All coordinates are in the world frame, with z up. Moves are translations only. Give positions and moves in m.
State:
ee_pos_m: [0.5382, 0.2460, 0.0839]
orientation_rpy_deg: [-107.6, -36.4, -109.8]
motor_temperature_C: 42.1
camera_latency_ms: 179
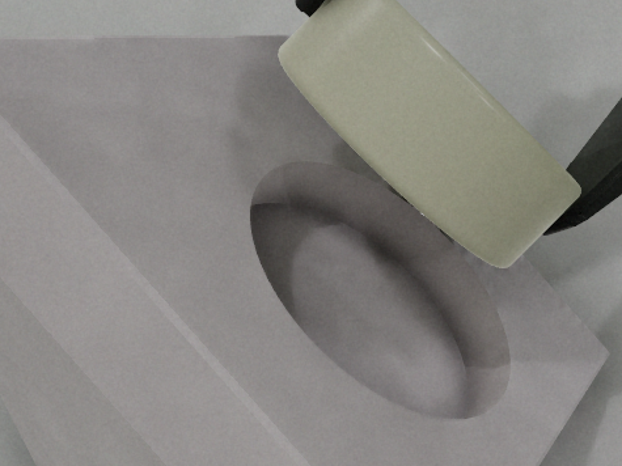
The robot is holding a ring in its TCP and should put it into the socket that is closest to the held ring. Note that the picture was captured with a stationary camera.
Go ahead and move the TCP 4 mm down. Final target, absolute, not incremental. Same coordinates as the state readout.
[0.5382, 0.2460, 0.0799]
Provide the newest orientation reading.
[-107.6, -36.4, -109.8]
